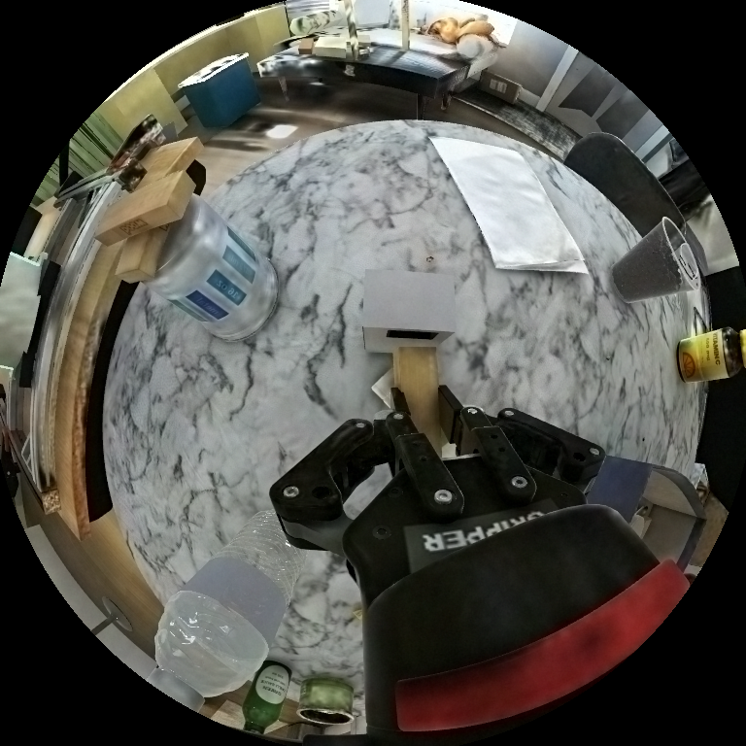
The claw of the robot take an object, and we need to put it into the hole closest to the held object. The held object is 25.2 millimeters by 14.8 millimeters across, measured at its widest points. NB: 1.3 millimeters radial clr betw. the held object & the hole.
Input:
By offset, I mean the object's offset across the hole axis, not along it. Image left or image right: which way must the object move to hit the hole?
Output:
Image left
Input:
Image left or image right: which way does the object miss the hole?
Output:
Image right
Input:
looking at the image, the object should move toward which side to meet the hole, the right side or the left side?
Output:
the left side
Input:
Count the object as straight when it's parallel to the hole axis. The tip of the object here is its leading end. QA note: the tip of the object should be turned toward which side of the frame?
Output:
Right
